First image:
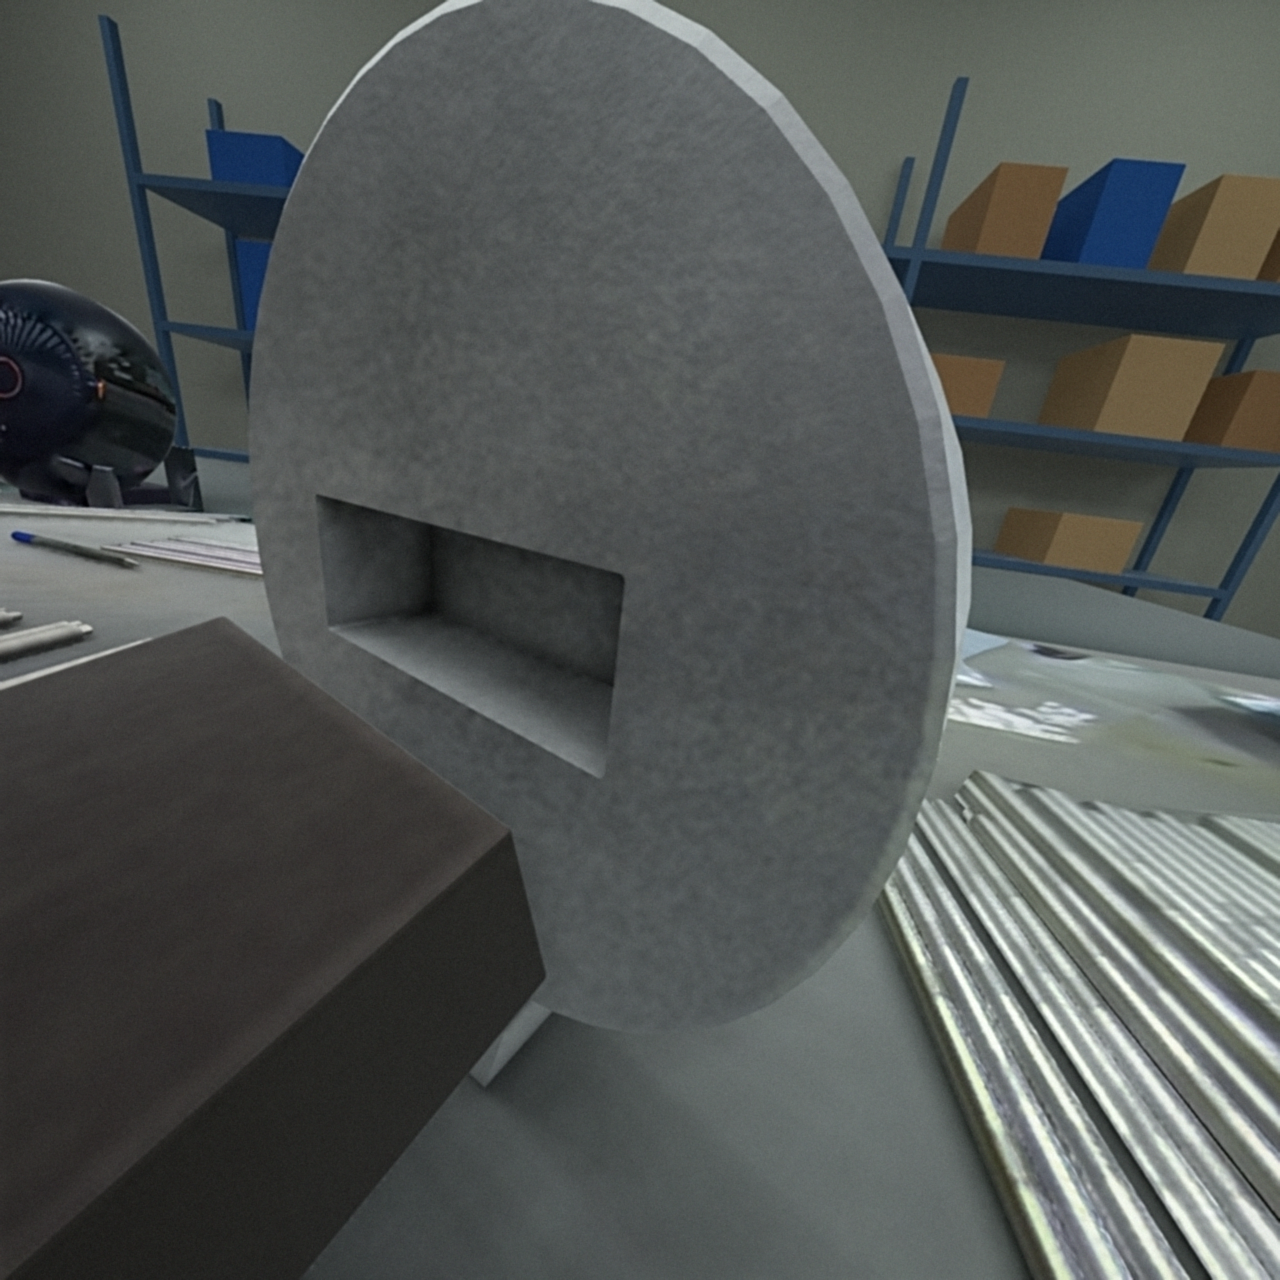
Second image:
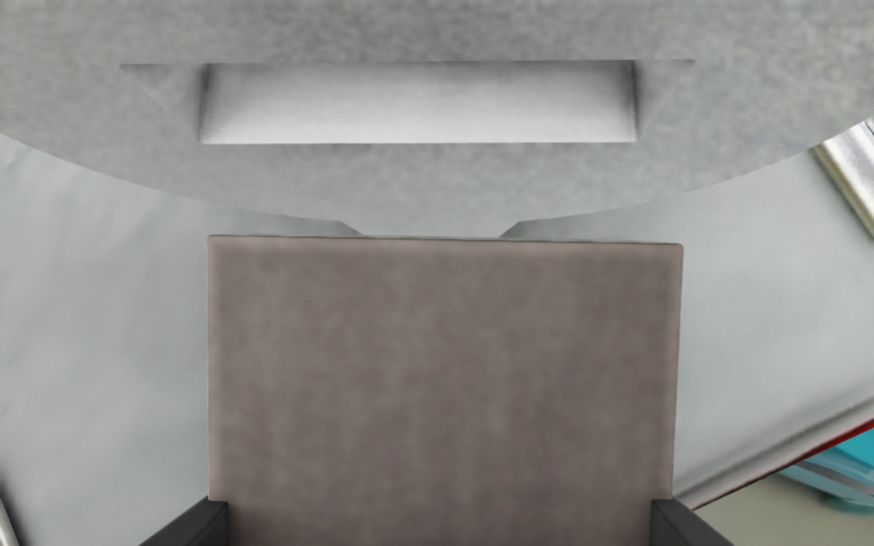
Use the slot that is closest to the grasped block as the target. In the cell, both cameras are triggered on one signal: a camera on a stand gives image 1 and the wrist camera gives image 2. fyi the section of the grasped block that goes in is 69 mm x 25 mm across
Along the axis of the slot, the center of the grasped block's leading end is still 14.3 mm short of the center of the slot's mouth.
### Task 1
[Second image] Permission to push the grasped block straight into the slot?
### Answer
No. Tilt the grasped block's back end 14.4° toward the camera, pivoting on its leading end. Shift the grasped block 5.3 mm left and 17.7 mm toward the camera. Then slide it straight in.
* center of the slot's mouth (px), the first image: [432, 610]
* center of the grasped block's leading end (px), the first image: [358, 762]
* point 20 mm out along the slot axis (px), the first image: [277, 637]
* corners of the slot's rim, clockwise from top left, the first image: [314, 493], [625, 574], [603, 781], [328, 629]
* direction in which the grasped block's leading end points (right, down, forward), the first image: [0.60, -0.43, 0.68]
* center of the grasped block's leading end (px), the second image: [444, 237]
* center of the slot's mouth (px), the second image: [410, 108]
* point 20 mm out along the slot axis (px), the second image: [408, 248]
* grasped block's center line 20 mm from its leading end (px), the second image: [441, 358]
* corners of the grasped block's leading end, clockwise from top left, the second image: [204, 234], [258, 232], [635, 240], [685, 243]
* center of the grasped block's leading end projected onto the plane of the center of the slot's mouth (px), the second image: [444, 154]
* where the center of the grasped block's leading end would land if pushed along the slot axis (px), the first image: [451, 726]
